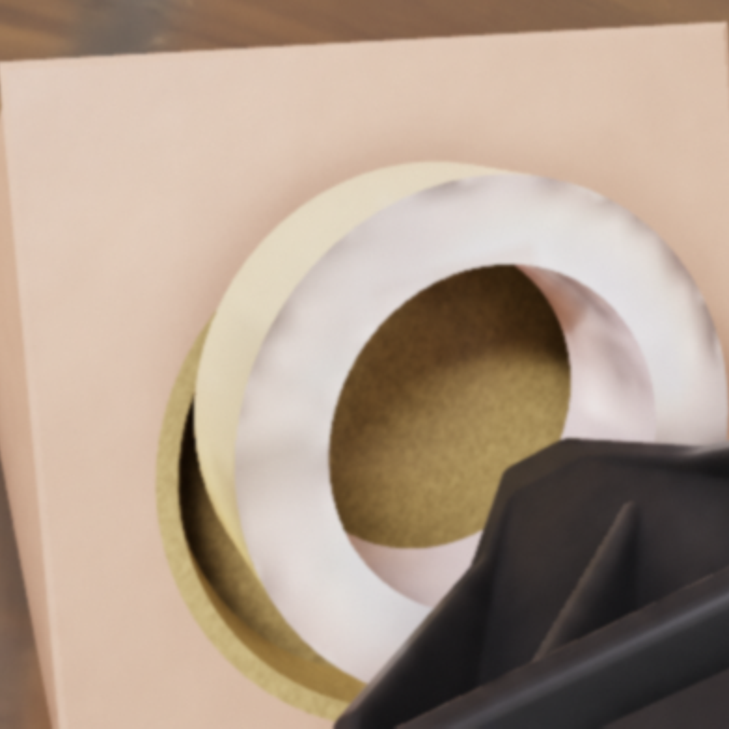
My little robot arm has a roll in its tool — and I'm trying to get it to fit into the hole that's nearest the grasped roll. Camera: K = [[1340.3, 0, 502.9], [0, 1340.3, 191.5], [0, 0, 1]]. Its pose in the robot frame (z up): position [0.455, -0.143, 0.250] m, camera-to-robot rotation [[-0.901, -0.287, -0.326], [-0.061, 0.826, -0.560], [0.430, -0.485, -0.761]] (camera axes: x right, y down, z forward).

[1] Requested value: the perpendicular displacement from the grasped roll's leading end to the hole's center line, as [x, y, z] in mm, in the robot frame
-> [-4.0, 9.7, -5.6]
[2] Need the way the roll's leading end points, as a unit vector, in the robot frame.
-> [0.08, -0.56, -0.83]
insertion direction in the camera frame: [-0.29, 0.00, 0.96]
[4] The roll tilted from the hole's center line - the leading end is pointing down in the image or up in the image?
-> up
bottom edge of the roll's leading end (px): [423, 623]
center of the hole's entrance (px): [424, 466]
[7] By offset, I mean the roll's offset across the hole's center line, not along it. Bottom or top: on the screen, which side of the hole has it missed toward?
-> top
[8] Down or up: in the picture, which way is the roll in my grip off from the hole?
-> up
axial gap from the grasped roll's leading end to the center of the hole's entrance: 7 mm
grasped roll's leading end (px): [430, 395]
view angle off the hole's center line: 17.5 degrees
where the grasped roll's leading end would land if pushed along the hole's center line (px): [420, 389]
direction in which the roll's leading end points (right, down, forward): [-0.40, -0.08, 0.91]
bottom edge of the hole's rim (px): [424, 706]
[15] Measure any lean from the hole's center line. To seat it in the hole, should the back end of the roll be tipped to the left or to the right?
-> left
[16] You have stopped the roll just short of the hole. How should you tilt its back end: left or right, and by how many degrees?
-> Left, 6.5°
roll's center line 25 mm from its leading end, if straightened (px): [476, 422]
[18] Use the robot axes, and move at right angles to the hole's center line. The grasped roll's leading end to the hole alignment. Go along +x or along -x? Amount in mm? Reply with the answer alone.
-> -x, 4 mm
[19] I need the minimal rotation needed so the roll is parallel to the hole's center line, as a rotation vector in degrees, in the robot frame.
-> [3, 7, -4]
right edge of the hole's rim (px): [646, 453]
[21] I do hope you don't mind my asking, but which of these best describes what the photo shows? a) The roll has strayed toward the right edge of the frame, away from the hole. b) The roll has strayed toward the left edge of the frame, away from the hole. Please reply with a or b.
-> b
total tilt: 8.2 degrees
